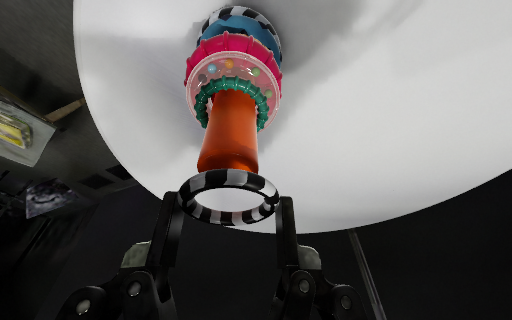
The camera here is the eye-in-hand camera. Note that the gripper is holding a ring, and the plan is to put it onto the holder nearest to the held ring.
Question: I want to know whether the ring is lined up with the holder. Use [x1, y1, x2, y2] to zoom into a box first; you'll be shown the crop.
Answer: [150, 100, 280, 230]
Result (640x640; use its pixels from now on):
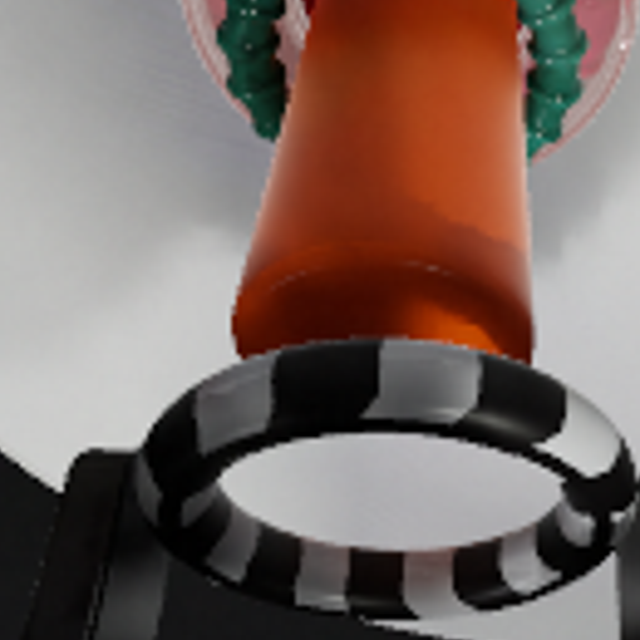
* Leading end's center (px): [398, 465]
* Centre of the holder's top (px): [383, 360]
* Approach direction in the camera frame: [-0.02, -0.76, 0.65]
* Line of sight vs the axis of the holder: 54°
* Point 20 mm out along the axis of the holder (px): [370, 496]
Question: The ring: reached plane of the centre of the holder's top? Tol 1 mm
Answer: No
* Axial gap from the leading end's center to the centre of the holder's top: 13.1 mm
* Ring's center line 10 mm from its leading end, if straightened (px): [392, 538]
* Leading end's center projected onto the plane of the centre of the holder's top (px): [405, 381]
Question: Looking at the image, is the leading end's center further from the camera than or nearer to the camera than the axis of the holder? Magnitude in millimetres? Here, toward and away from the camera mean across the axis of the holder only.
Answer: 4.3 mm further
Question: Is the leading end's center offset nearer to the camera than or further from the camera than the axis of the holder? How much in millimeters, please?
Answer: 4.3 mm further
